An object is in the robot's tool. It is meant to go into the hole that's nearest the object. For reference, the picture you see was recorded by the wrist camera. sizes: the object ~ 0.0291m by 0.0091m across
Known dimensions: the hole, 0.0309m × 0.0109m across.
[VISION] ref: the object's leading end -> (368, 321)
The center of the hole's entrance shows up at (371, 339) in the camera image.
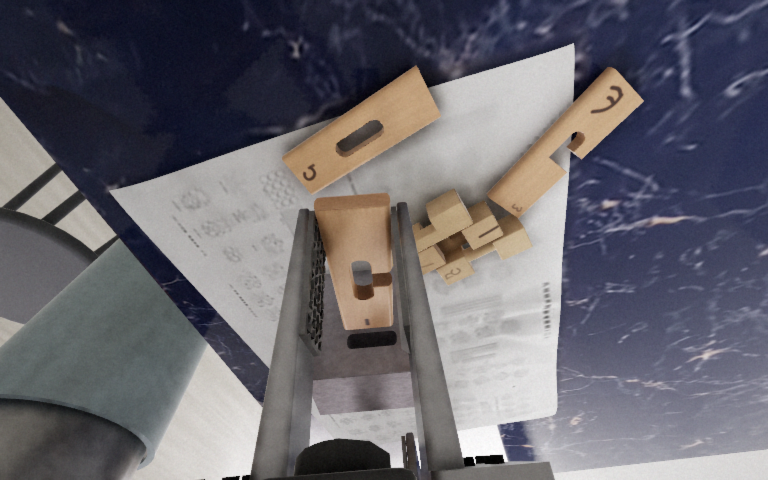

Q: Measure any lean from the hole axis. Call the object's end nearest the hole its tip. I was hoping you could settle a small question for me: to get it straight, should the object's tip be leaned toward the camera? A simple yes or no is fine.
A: Yes

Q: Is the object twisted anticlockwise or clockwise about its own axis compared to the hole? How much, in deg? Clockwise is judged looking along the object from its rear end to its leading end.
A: anticlockwise, 2°

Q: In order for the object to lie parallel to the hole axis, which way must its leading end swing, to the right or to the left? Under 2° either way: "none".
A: none

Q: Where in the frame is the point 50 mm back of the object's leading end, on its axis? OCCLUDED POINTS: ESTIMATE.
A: (361, 267)

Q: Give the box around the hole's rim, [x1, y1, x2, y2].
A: [347, 330, 396, 348]

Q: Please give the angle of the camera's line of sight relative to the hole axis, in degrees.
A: 37°

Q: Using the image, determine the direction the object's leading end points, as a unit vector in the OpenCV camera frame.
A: [0.03, 0.70, 0.72]

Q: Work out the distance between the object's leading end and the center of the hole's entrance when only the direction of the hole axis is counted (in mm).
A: 17.2 mm

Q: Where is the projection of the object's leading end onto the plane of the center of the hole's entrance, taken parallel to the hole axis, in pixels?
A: (371, 339)
